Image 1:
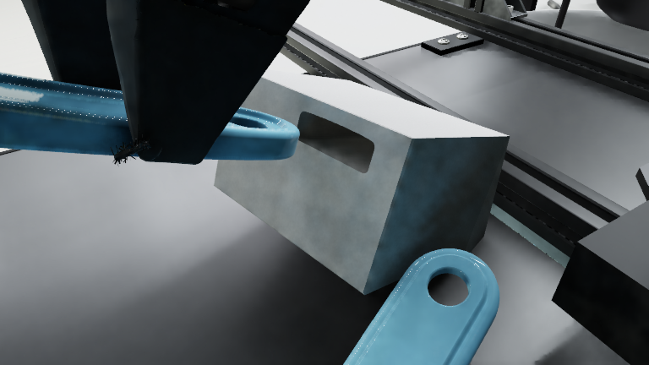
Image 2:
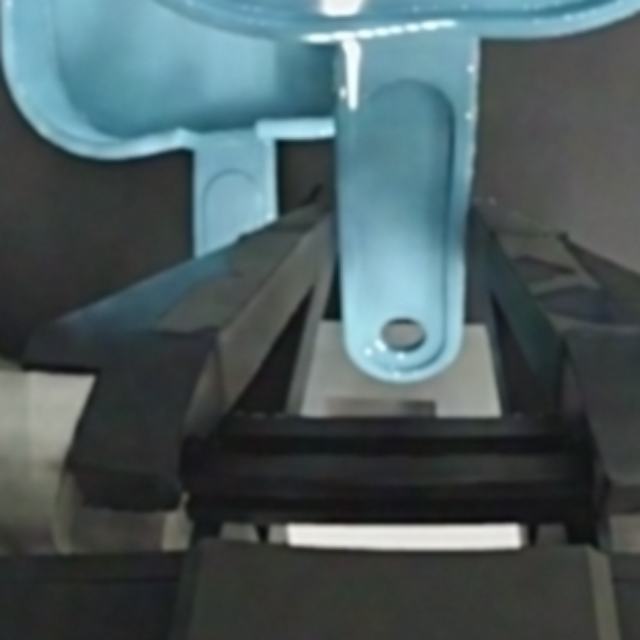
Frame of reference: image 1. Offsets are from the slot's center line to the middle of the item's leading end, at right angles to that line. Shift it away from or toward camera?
Toward

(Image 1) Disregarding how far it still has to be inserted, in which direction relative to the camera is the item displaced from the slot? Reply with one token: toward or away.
away

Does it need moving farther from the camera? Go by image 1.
No.

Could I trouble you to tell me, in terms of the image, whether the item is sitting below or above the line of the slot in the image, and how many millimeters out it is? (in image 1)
Above, 2 mm

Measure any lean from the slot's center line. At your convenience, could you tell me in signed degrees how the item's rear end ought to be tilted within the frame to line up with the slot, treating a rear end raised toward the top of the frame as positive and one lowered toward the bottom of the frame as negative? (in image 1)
-4°

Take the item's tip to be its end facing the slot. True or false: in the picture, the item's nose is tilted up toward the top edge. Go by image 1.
False

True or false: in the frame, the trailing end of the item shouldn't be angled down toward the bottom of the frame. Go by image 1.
False
